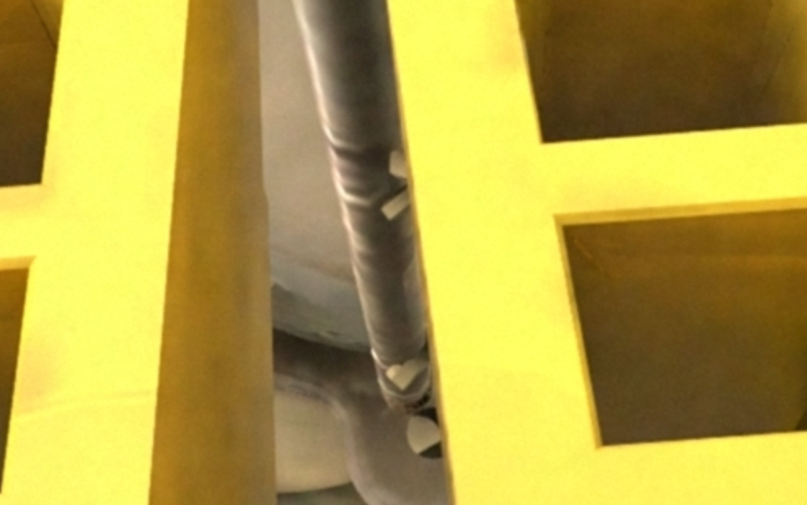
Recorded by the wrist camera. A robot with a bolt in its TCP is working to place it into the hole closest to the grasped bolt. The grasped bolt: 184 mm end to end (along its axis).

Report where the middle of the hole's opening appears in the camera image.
(432, 433)

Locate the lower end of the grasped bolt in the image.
(407, 390)

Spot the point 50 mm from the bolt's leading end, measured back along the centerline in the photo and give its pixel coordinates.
(390, 291)

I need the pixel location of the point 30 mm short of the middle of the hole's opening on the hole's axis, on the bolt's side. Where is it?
(479, 405)

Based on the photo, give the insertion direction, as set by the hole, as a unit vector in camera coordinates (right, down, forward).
[-0.14, 0.32, 0.94]

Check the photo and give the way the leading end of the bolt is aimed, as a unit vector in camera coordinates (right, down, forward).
[0.05, 0.38, 0.92]

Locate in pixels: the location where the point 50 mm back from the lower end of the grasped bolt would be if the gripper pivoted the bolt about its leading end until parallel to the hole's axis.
(497, 325)

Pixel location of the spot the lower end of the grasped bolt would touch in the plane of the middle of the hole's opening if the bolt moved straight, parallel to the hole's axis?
(374, 413)

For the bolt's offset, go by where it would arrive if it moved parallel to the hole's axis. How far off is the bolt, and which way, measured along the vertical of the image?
2.1 mm toward the top

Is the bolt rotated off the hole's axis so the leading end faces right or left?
right

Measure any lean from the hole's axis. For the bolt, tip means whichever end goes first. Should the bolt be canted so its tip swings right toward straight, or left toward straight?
Left

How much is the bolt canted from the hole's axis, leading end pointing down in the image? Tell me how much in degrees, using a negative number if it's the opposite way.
3

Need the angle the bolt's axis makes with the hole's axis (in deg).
11°
